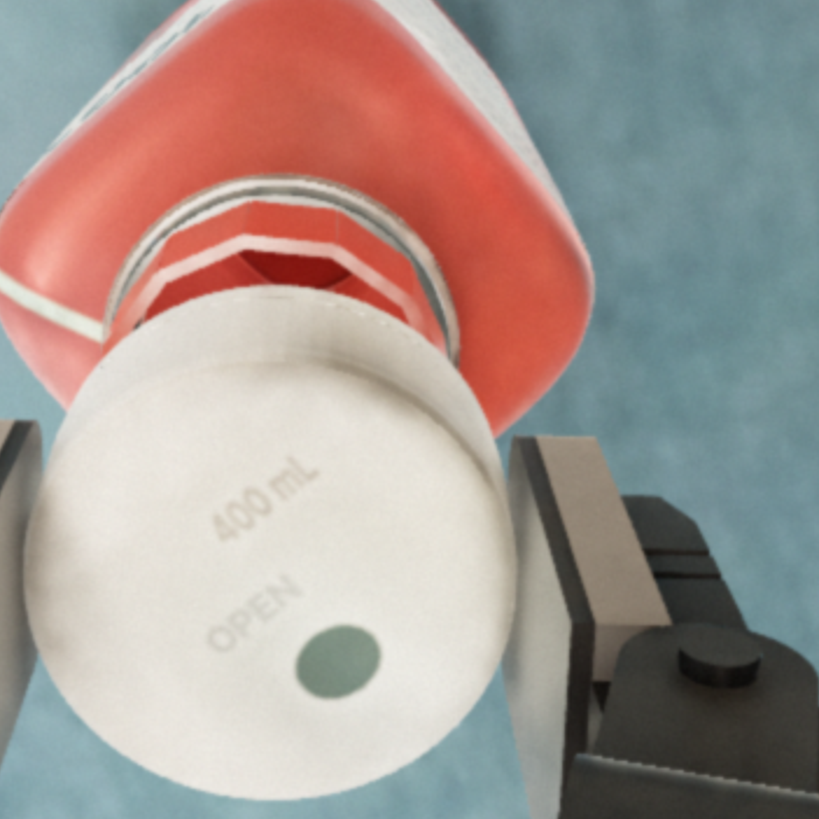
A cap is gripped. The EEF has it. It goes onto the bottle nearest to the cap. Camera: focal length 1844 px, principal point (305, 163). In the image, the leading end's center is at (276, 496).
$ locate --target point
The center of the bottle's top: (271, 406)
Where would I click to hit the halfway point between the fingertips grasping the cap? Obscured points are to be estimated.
(271, 561)

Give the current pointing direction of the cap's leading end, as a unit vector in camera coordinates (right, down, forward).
[0.02, -0.27, 0.96]

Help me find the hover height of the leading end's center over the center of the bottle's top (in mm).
15 mm

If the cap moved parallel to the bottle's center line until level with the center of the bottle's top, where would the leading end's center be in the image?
(282, 437)

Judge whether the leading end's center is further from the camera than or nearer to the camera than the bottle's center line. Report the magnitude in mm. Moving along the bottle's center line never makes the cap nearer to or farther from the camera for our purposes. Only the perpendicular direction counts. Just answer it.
Further, 3 mm

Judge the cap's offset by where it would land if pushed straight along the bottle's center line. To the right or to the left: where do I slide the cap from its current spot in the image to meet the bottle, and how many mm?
To the left, 1 mm

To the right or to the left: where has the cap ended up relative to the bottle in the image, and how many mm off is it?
To the right, 1 mm

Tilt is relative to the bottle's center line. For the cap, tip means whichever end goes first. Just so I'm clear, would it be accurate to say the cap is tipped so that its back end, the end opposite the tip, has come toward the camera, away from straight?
No

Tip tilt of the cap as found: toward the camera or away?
As found, the tip is tilted 3° toward the camera.
